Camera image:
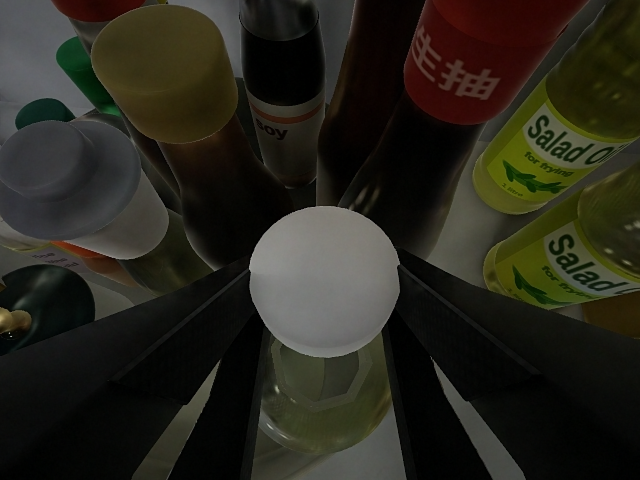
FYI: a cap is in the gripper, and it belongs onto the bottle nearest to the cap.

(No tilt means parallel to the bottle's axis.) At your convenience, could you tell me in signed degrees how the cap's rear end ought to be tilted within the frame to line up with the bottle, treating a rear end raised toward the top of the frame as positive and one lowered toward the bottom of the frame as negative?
-10°
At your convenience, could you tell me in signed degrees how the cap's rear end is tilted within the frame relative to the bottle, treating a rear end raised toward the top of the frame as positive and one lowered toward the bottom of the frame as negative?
+10°
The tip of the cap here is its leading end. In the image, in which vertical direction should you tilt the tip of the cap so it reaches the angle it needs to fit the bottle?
Up
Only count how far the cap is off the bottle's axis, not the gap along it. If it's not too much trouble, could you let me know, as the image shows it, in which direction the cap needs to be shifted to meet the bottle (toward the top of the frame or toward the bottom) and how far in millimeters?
Toward the bottom of the frame, 14.3 mm
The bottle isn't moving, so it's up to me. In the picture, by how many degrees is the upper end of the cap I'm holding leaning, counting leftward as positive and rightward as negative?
2°
